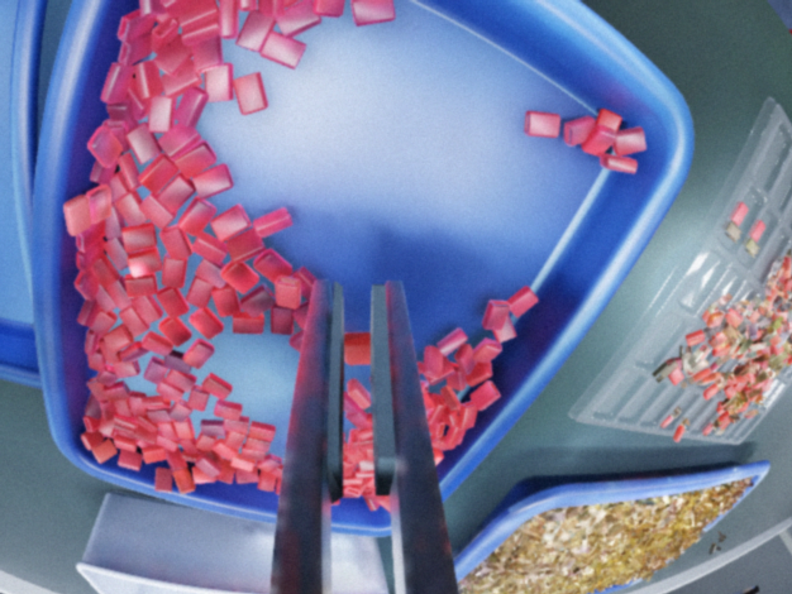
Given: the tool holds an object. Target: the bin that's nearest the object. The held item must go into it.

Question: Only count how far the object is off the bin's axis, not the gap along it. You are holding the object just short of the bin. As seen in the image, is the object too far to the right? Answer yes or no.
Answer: Yes

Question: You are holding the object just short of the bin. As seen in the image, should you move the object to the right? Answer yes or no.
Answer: No

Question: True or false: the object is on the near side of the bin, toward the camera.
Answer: True

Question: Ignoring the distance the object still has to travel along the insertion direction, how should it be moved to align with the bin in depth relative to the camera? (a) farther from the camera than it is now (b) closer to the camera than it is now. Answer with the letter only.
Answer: a

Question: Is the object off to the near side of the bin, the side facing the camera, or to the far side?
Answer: near

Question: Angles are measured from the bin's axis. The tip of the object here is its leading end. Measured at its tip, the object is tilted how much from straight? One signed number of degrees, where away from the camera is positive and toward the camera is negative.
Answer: -24.5°

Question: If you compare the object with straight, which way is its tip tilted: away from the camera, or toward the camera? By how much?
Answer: Toward the camera, 24.5 degrees
